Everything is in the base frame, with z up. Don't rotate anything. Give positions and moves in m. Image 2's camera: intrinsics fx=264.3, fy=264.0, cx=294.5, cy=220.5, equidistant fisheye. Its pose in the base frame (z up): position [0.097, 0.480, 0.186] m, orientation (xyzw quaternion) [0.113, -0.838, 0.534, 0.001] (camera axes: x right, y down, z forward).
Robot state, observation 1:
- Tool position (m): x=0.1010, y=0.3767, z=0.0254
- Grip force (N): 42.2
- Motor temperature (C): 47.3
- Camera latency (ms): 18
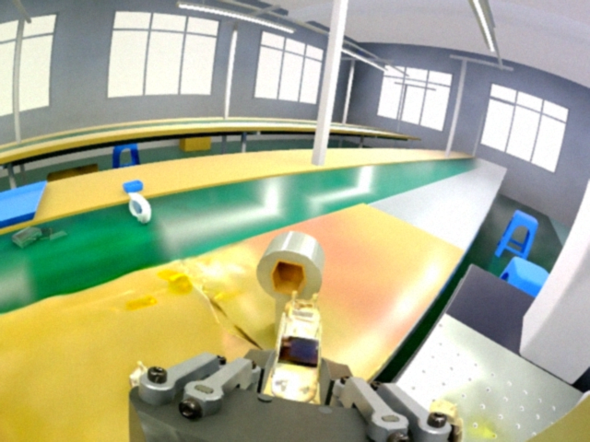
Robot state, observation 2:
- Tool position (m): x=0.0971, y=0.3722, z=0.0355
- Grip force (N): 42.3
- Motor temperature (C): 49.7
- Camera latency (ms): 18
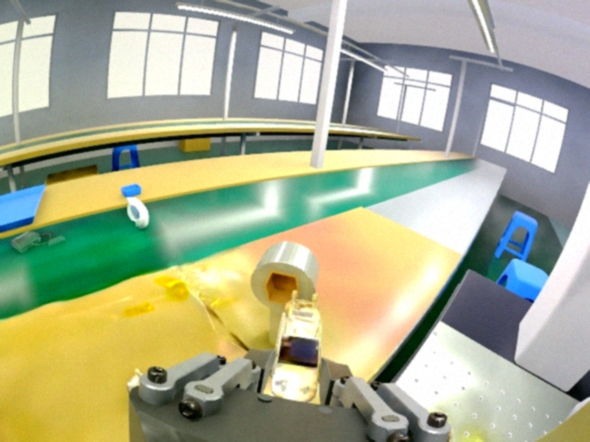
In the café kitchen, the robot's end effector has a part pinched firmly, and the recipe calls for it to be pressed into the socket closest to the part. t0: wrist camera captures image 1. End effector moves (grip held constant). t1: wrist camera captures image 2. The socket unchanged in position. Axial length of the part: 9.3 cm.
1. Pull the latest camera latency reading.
18 ms
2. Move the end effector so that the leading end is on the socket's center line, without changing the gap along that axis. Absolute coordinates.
x=0.1188, y=0.3722, z=0.0267
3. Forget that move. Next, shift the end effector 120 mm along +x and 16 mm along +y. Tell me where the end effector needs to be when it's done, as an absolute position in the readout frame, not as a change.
x=0.2171, y=0.3882, z=0.0355
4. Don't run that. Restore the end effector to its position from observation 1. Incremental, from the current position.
x=0.0039, y=0.0045, z=-0.0101
